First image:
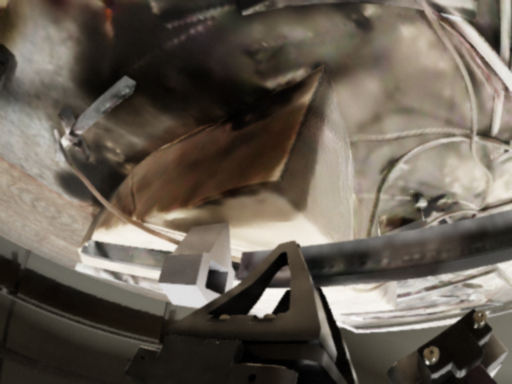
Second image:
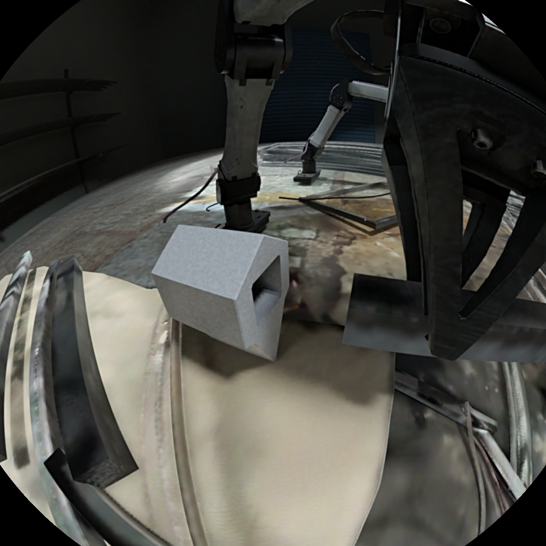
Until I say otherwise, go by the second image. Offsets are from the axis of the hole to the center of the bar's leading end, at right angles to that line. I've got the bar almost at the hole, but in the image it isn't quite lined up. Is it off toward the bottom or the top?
top
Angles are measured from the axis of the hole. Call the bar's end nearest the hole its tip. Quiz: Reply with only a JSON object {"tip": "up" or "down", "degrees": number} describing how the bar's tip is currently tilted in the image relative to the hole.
{"tip": "down", "degrees": 3.6}
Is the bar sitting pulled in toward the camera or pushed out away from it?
Pushed out away from the camera, 7 mm.
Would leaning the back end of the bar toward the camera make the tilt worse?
No
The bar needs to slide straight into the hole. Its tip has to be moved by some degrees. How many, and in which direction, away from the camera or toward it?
2.1 degrees, away from the camera.
